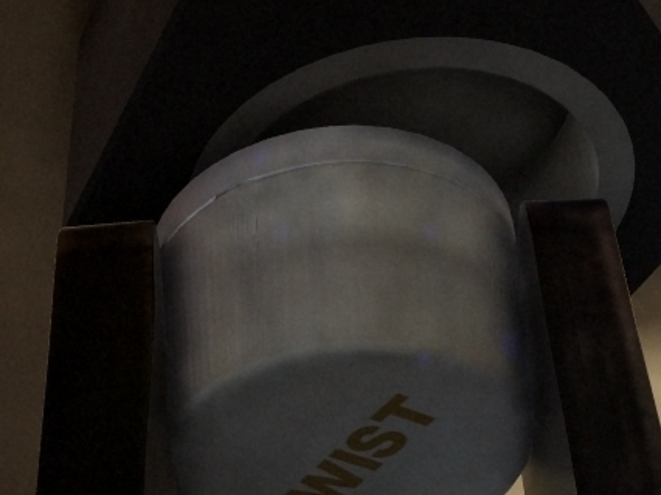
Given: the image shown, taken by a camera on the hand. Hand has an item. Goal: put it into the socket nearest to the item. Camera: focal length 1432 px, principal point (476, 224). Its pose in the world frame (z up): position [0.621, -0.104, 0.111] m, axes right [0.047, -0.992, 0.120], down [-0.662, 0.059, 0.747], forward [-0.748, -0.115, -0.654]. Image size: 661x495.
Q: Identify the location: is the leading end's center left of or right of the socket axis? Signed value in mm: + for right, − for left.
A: -7.4

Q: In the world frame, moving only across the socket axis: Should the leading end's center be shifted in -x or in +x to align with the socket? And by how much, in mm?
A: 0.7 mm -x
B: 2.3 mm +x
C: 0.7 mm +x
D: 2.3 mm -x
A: B

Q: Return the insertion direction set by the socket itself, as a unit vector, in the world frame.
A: [0.00, 0.00, -1.00]

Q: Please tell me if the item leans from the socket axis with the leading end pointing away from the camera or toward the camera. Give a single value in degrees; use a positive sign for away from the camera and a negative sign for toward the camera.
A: 2

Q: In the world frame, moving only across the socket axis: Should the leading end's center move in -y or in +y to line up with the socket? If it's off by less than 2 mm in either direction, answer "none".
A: -y

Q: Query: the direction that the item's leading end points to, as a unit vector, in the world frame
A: [-0.03, 0.01, -1.00]

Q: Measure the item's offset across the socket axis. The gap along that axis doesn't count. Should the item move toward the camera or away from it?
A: toward

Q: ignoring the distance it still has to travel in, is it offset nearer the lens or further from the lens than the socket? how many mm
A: further from the lens, 1.8 mm
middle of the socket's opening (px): (413, 204)
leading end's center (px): (333, 257)
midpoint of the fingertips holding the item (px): (337, 283)
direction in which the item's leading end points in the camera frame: [-0.13, -0.72, 0.68]
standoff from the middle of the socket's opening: 3.6 mm
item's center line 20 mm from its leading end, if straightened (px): (347, 453)
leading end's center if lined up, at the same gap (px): (417, 235)
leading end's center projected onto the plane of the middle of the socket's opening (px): (331, 226)
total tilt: 2°
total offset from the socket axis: 7.6 mm
